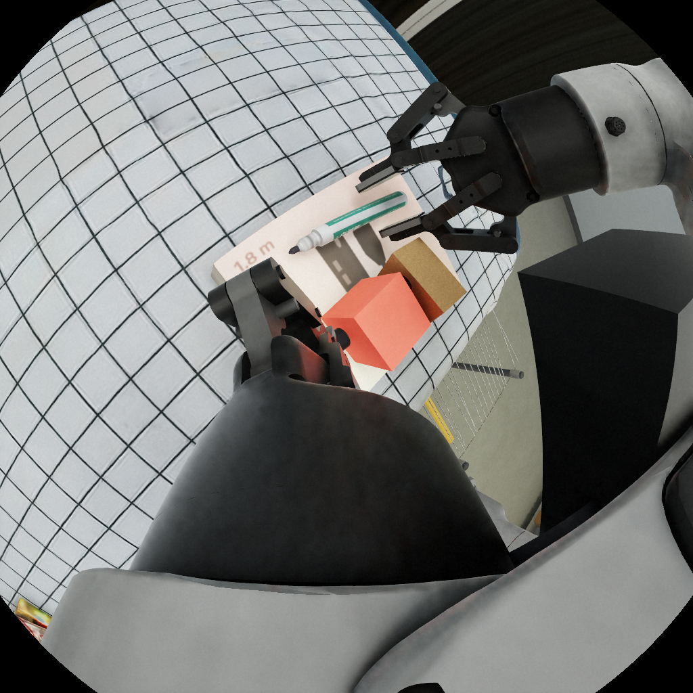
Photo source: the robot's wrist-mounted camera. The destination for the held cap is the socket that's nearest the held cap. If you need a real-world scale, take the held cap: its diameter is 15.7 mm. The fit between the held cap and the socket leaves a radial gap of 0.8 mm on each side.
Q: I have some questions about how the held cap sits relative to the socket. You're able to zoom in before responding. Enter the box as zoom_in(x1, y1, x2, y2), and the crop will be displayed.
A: zoom_in(310, 240, 450, 380)
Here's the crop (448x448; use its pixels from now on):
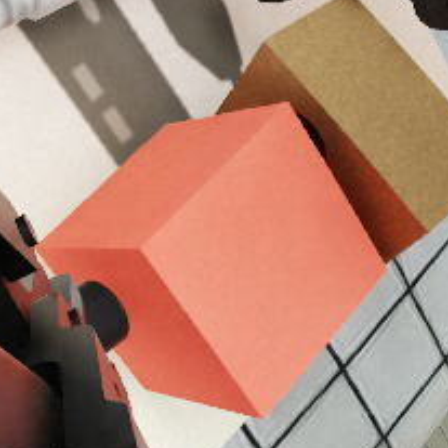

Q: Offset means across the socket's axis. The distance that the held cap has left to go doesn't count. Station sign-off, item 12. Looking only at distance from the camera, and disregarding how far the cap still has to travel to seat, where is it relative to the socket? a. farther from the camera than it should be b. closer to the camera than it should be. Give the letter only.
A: a

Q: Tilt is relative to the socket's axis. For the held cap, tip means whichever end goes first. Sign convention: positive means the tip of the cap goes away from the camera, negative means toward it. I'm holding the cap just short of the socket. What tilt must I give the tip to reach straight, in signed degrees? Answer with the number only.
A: -8.8

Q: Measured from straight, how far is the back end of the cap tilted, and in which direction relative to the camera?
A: 8.8°, toward the camera
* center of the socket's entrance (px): [298, 142]
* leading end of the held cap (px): [104, 310]
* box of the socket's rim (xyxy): [271, 110, 326, 174]
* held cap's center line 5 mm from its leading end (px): [87, 322]
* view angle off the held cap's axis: 59.1°
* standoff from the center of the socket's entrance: 6.19 cm
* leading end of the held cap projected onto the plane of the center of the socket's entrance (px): [290, 173]
